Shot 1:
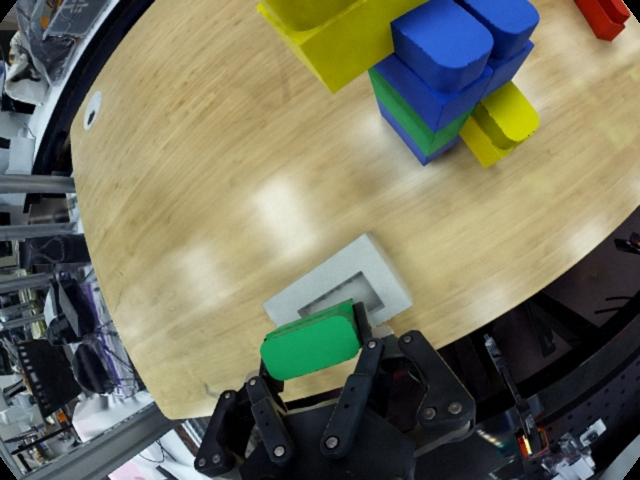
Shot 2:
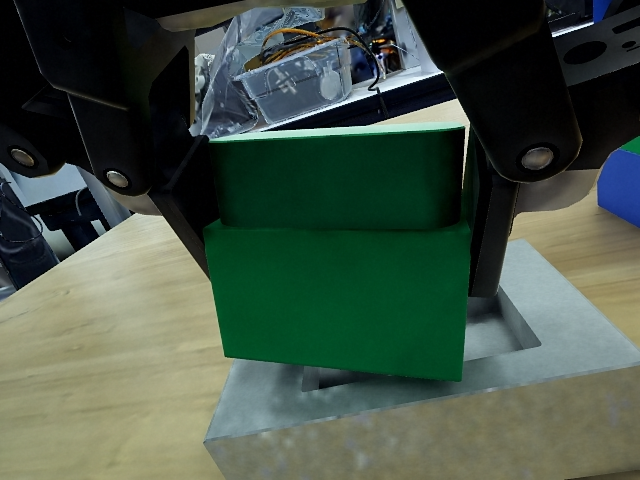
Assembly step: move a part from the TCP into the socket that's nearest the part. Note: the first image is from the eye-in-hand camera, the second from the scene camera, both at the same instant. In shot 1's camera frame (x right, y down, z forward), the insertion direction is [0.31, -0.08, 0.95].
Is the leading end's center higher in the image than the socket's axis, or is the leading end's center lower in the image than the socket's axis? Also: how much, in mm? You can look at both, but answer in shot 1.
lower, 16 mm
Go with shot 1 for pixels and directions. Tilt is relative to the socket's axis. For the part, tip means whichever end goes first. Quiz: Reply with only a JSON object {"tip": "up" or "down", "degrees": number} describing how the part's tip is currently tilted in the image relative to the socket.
{"tip": "down", "degrees": 12}
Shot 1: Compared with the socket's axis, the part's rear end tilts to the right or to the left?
right
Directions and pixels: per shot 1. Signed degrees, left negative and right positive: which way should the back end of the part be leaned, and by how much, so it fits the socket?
-8°
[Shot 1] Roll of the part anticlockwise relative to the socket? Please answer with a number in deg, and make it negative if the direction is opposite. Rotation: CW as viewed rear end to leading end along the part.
-10
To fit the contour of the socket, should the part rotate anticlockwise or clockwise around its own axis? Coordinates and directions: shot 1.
anticlockwise
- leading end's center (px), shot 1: (323, 330)
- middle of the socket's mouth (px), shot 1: (339, 309)
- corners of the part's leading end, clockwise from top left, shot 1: (281, 325), (352, 297), (367, 333), (296, 359)
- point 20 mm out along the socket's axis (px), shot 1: (332, 318)
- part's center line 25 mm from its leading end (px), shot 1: (317, 337)
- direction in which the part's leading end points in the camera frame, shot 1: [0.17, 0.12, 0.98]
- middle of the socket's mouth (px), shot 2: (405, 330)
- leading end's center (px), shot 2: (344, 335)
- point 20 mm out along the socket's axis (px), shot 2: (390, 277)
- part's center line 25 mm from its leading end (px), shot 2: (339, 256)
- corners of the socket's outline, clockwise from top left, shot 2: (310, 320), (494, 277), (543, 345), (300, 392)
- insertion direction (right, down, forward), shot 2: [0.30, 0.87, 0.38]
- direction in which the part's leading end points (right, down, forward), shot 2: [0.07, 0.94, 0.33]
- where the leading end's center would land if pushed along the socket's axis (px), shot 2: (351, 357)
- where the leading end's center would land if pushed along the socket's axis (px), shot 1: (326, 326)
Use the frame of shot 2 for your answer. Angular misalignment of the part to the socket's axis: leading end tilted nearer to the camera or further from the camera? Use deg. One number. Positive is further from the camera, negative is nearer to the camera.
-4
